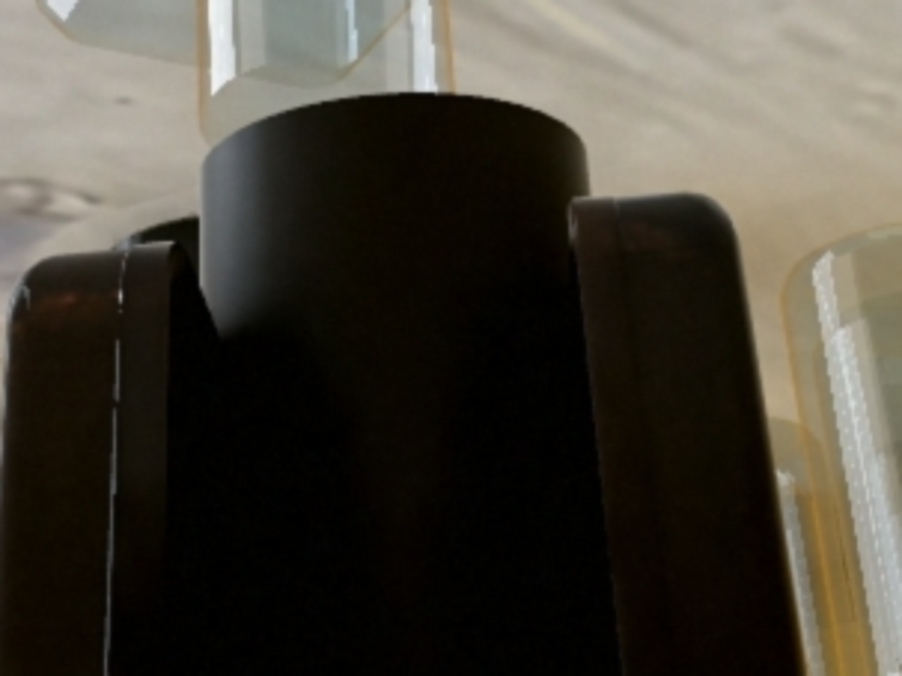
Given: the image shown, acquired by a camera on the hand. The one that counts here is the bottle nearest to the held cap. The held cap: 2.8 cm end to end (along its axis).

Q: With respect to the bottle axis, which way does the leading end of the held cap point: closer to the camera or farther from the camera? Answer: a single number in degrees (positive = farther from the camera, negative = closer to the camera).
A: -5

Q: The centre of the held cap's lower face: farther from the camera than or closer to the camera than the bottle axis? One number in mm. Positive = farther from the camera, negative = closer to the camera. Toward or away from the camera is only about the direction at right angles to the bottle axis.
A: 3.4

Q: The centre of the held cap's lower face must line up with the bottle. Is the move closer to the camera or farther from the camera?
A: Closer

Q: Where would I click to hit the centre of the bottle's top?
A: (328, 119)

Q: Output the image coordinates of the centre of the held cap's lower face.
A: (394, 172)

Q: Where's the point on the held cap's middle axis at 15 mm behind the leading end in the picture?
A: (410, 474)

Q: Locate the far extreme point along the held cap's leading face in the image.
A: (395, 241)

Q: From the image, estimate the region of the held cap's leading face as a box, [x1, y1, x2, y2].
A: [198, 92, 586, 241]

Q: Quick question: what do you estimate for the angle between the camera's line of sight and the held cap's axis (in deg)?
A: 68

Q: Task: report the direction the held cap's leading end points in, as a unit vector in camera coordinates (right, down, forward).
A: [-0.07, -0.88, 0.46]

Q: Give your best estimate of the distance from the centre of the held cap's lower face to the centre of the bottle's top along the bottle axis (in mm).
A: 1.3

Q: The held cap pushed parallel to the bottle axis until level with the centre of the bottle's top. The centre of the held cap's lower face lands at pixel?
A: (392, 148)
